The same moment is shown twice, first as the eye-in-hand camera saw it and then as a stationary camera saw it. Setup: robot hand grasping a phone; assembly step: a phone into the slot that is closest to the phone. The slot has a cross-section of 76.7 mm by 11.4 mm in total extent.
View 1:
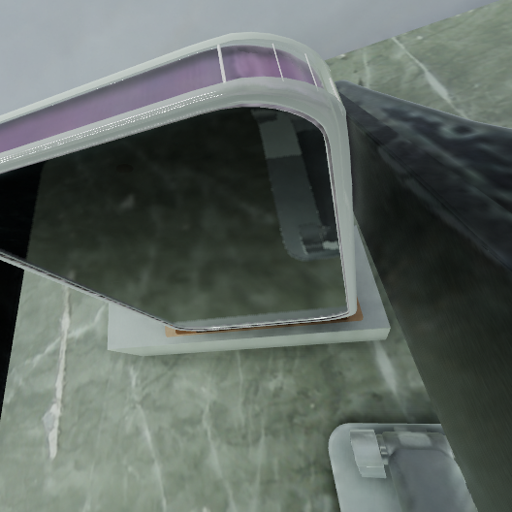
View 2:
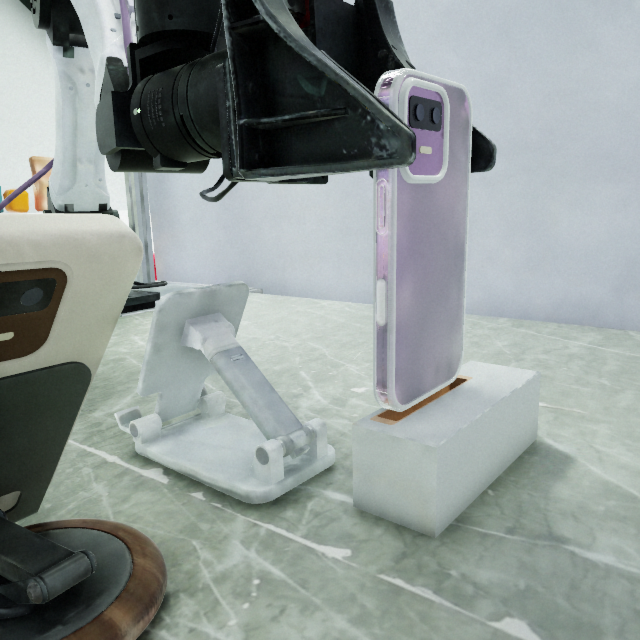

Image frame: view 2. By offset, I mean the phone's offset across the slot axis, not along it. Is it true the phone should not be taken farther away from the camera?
No
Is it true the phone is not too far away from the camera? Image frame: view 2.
Yes
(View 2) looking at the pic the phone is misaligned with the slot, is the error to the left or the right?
to the left
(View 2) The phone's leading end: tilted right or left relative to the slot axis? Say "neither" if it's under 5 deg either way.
neither
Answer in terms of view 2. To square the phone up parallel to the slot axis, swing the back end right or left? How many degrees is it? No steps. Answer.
0 deg
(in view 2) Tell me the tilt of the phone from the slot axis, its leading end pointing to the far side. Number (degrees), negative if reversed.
+1
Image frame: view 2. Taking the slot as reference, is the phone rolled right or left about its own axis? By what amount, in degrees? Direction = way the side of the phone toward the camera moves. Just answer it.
0 deg
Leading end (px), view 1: x=260, y=314
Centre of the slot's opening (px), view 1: x=253, y=314
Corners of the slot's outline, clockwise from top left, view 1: x=174, y=309, x=340, y=290, x=349, y=319, x=175, y=334
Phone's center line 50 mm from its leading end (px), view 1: x=232, y=288
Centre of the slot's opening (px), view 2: x=426, y=396
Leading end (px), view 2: x=421, y=394
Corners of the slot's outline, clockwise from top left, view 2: x=376, y=416, x=449, y=376, x=468, y=379, x=397, y=421
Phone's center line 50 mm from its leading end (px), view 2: x=423, y=298
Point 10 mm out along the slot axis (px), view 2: x=426, y=377
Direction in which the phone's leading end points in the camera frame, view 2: [0.02, 0.98, 0.22]
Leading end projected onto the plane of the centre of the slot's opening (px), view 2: x=421, y=398
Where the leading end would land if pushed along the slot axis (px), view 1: x=261, y=314
